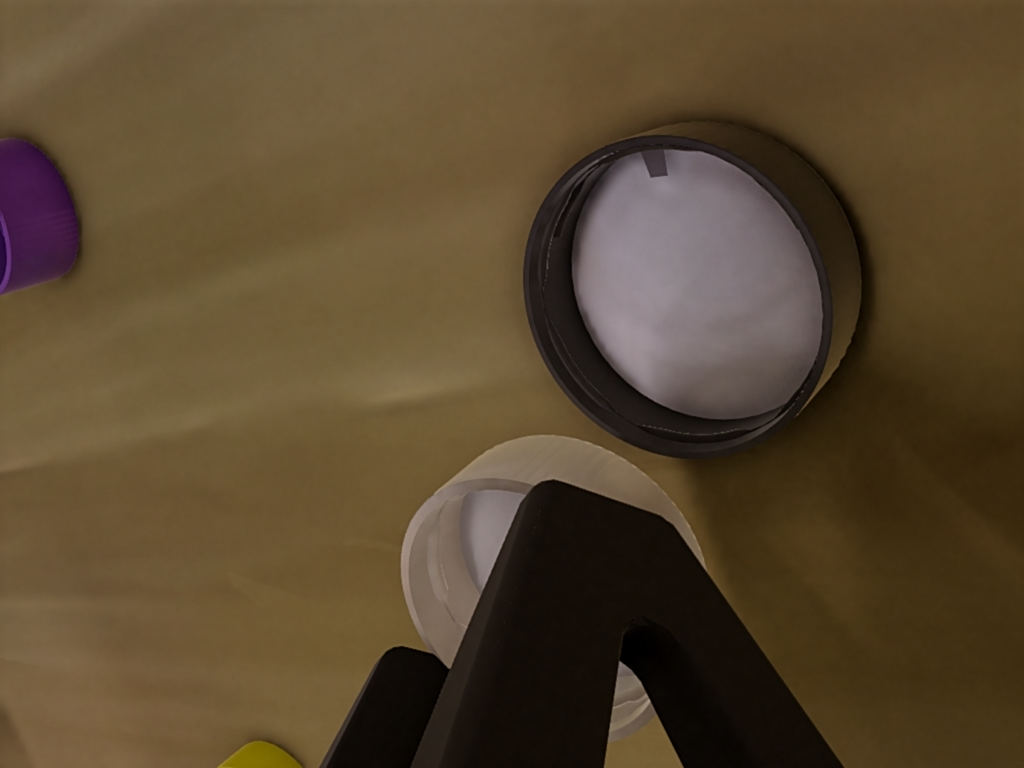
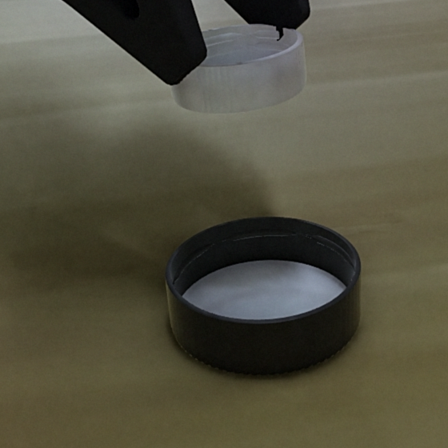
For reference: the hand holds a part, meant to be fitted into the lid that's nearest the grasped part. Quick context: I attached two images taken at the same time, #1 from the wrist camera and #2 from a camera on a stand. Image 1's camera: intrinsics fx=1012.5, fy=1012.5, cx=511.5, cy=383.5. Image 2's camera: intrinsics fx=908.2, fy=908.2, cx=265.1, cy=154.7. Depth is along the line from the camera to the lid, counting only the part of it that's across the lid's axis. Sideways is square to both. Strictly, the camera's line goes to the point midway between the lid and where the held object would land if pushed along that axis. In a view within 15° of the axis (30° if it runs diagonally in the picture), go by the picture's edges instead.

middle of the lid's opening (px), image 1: (663, 305)
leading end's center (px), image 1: (576, 560)
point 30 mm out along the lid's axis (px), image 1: (543, 384)
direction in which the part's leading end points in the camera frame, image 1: [0.48, -0.38, 0.79]
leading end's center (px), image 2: (239, 90)
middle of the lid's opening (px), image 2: (263, 264)
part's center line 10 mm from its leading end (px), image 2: (234, 47)
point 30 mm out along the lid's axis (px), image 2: (256, 141)
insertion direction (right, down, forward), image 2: [0.05, 0.90, 0.43]
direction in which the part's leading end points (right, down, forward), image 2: [0.10, 0.91, 0.40]
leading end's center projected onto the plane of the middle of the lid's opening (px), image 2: (247, 223)
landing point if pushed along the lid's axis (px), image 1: (703, 438)

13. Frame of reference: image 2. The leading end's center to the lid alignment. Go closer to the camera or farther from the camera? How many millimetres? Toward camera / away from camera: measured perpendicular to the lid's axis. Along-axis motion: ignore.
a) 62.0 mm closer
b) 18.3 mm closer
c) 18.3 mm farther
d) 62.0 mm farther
b

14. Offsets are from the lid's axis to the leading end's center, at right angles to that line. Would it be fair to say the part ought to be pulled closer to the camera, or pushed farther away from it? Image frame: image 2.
pulled

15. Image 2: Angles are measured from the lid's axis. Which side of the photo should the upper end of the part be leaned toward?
The right.

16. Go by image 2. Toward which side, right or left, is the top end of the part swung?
left

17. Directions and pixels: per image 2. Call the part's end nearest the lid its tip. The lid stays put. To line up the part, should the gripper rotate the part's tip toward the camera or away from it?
Rotate the tip 2° away from the camera.

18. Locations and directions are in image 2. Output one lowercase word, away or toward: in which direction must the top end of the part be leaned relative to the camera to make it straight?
toward
